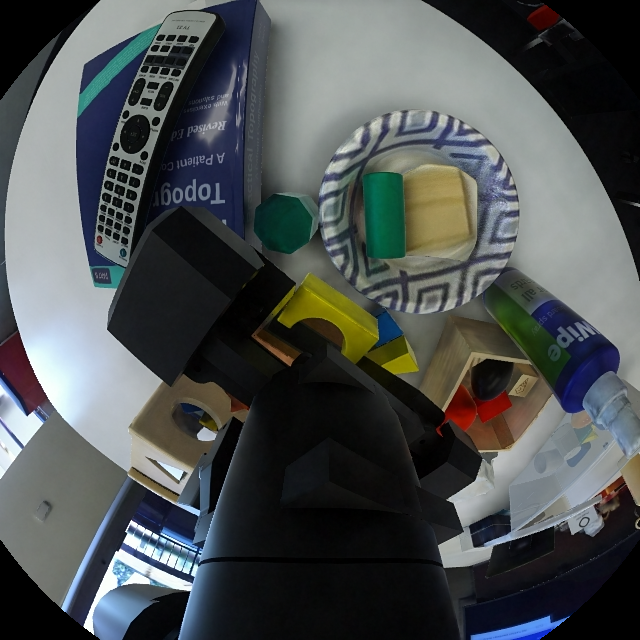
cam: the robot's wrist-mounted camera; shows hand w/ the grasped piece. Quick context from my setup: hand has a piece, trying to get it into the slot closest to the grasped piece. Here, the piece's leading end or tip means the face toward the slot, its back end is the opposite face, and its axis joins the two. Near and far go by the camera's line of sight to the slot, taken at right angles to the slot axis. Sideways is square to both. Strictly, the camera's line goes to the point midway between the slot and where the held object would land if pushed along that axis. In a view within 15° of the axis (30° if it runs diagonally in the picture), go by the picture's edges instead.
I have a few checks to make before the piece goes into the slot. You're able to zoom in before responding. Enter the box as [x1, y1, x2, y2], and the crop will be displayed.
[230, 300, 370, 440]
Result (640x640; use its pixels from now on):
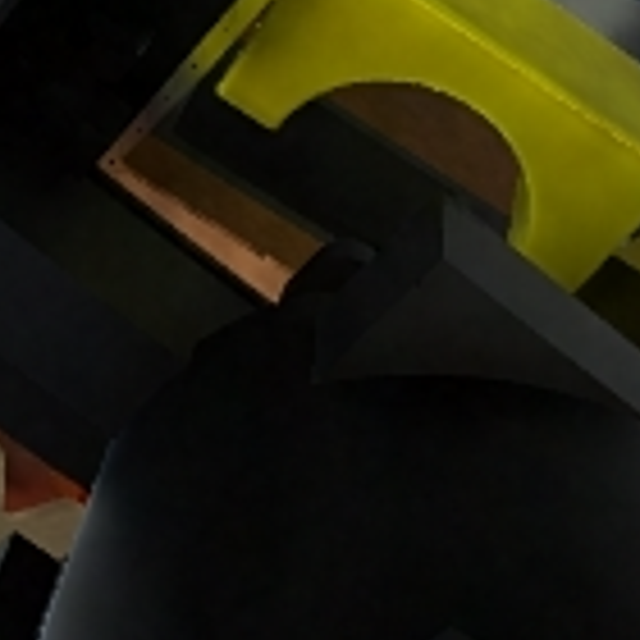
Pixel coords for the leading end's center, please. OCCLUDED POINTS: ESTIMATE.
(403, 159)
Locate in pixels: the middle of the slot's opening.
(361, 188)
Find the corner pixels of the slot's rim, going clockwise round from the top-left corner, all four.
(221, 38), (518, 233), (512, 347), (171, 132)
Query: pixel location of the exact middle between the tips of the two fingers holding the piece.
(430, 139)
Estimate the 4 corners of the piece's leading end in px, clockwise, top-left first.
(263, 12), (563, 211), (555, 317), (212, 95)
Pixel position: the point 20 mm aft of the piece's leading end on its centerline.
(478, 67)
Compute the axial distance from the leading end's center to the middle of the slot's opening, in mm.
10
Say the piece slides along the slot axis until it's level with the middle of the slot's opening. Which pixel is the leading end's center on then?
(367, 201)
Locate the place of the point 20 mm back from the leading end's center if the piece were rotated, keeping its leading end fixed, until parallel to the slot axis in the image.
(481, 69)
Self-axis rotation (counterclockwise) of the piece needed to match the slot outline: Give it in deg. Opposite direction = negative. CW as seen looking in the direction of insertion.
3
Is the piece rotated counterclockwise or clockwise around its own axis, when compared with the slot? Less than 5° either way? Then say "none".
none
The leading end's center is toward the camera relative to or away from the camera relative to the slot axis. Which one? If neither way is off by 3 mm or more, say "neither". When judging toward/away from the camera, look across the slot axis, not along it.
neither
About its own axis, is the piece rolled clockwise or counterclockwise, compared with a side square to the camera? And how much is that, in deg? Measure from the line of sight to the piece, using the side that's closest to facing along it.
12° counterclockwise
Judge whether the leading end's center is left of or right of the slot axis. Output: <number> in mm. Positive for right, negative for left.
2
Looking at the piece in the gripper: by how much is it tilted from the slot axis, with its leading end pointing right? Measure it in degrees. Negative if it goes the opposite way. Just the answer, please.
1
